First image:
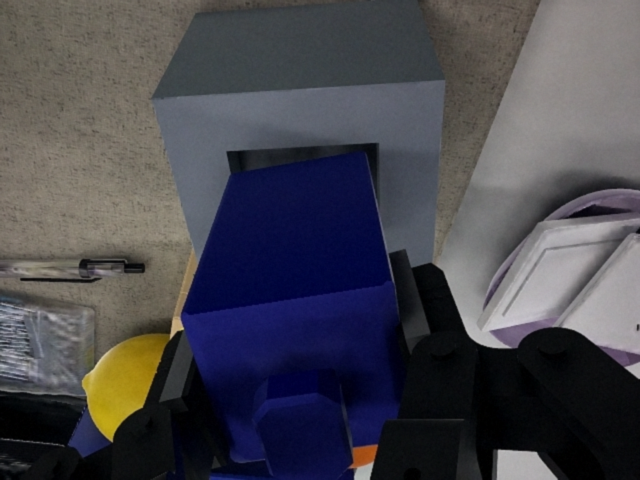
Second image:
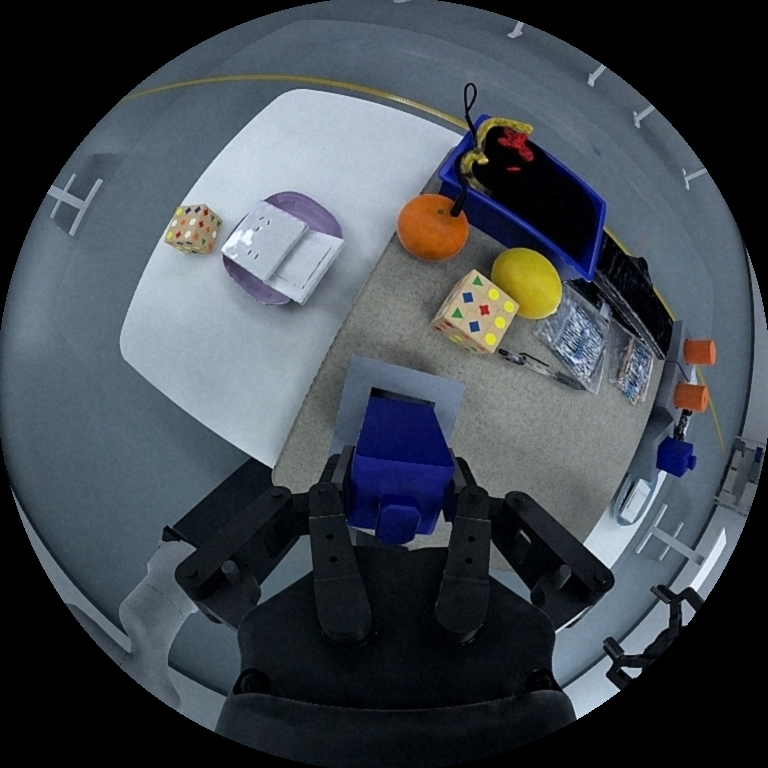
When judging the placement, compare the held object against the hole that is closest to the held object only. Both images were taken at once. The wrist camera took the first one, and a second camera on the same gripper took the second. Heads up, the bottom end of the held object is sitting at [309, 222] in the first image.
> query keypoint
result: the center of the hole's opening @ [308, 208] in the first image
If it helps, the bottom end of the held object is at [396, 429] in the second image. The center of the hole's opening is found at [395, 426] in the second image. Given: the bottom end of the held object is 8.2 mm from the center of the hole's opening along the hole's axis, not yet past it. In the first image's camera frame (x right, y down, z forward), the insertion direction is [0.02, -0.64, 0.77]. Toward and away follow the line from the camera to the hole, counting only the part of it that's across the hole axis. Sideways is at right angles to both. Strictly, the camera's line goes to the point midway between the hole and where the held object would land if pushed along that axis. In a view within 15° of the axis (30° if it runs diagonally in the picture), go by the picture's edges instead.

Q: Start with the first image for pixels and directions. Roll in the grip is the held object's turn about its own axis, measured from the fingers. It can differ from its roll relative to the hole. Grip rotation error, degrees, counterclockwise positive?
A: -7°

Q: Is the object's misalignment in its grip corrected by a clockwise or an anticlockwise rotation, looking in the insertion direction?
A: Anticlockwise

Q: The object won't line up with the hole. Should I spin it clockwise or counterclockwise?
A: Spin it 6° clockwise.

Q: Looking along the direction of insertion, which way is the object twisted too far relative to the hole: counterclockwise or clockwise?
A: counterclockwise

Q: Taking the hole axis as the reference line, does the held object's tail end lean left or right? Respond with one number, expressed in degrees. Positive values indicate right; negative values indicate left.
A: 1

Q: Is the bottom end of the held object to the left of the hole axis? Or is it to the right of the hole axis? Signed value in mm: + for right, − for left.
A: 1

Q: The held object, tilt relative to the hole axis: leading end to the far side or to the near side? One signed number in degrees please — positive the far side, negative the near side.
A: 12

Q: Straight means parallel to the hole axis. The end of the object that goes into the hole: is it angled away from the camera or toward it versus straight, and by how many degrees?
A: Away from the camera, 12°
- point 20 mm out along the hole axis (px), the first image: [306, 245]
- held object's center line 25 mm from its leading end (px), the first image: [308, 260]
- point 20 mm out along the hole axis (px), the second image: [398, 433]
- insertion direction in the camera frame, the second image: [-0.05, -0.09, 0.99]
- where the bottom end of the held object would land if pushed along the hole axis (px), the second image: [395, 426]
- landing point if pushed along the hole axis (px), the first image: [310, 207]

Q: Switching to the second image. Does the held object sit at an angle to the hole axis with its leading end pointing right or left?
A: right

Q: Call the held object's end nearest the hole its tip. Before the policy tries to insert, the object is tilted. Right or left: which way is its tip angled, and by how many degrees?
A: Right, 8 degrees
